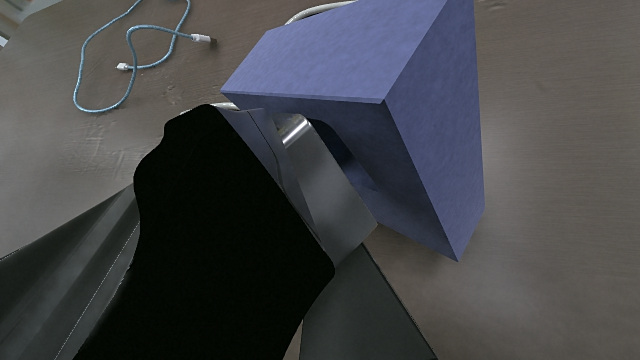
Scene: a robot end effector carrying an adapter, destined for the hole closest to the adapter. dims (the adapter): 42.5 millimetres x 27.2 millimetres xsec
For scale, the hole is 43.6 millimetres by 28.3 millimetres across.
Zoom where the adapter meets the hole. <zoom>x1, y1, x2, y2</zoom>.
<zoom>190, 0, 460, 270</zoom>
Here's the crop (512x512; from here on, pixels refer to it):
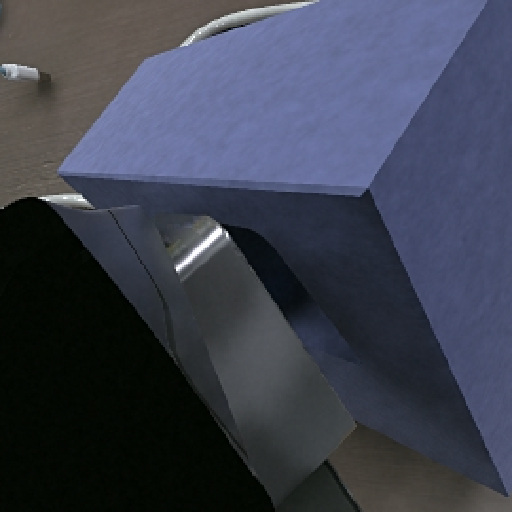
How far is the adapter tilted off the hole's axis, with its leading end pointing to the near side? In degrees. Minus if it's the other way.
-1
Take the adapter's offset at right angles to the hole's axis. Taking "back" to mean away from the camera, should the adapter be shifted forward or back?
back
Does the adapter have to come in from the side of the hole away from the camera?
No
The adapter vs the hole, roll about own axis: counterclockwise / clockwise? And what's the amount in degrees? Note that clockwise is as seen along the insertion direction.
13° counterclockwise
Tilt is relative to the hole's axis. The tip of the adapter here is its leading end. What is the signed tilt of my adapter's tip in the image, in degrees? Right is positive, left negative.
14°
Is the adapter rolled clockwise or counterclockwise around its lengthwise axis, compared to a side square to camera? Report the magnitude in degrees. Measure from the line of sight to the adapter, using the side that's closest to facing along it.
29° clockwise
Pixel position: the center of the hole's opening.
[268, 295]
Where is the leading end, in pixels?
[259, 319]
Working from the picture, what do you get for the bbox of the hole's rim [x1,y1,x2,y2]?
[155, 212, 367, 369]
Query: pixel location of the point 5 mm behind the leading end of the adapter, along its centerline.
[237, 339]
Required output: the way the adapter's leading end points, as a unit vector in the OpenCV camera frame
[0.72, -0.67, 0.17]
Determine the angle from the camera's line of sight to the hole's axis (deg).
74
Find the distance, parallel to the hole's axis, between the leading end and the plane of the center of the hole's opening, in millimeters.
7.4 mm
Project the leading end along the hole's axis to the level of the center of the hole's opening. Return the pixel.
[282, 283]
